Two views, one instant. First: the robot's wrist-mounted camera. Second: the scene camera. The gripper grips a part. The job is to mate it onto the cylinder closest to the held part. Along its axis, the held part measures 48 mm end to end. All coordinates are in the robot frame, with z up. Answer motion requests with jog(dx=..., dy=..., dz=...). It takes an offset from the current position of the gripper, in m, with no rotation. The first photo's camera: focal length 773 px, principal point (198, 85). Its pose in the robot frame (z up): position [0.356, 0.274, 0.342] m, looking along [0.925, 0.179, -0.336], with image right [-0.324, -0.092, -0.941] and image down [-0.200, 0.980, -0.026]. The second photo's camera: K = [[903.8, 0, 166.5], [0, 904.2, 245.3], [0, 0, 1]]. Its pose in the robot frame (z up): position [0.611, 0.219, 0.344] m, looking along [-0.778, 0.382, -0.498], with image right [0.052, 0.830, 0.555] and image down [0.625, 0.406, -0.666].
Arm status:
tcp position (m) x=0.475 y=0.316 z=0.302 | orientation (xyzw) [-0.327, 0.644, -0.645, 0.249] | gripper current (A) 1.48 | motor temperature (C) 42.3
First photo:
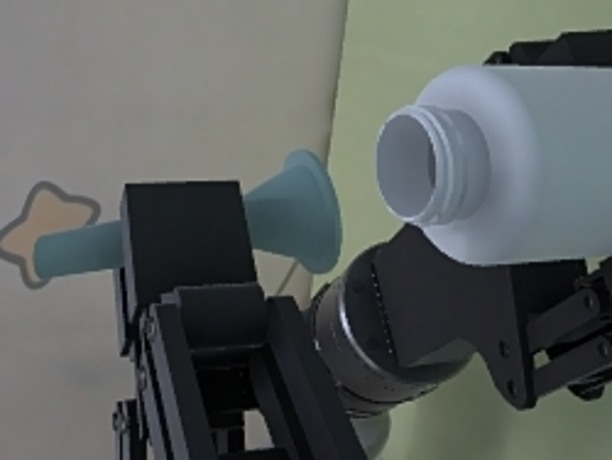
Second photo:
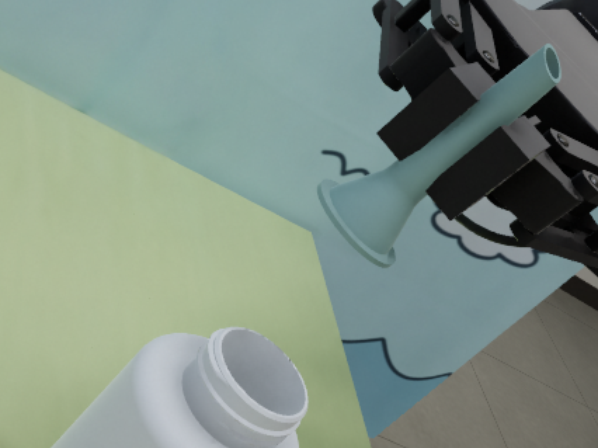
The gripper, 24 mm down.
jog(dx=0.000, dy=0.000, dz=-0.024)

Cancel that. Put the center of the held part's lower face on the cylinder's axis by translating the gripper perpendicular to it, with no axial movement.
jog(dx=0.017, dy=-0.003, dz=0.000)
